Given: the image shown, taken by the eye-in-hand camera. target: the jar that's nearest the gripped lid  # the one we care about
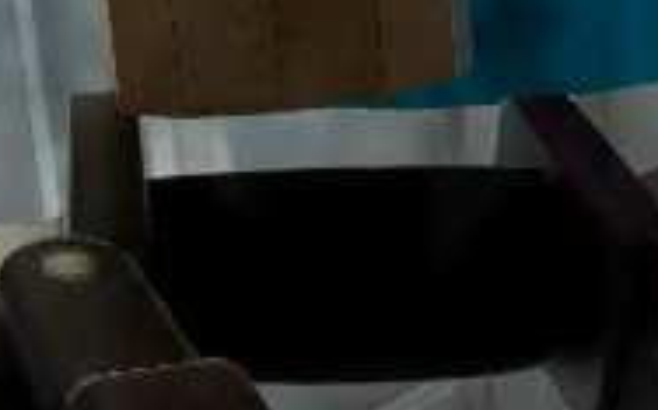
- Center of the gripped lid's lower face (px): (329, 177)
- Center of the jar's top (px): (291, 85)
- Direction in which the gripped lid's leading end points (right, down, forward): [-0.03, -0.99, 0.11]
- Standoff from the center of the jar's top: 10 mm
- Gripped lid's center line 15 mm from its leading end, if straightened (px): (344, 315)
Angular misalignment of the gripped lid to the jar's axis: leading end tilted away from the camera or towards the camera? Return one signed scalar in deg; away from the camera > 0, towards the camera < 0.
15
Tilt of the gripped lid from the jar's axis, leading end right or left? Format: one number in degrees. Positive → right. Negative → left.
4
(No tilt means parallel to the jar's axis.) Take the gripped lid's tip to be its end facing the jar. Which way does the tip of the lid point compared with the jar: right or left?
Right
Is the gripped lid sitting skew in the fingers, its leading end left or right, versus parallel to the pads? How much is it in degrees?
Left, 2°
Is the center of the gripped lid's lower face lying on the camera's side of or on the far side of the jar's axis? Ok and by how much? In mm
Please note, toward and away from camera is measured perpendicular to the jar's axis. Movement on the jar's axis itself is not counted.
Can't tell exactly from this view: somewhere between 5 mm to the camera's side and 5 mm to the far side. I'd look again from closer, or from another side.
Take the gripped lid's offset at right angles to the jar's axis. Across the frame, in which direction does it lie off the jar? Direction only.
right
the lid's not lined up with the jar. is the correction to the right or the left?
to the left
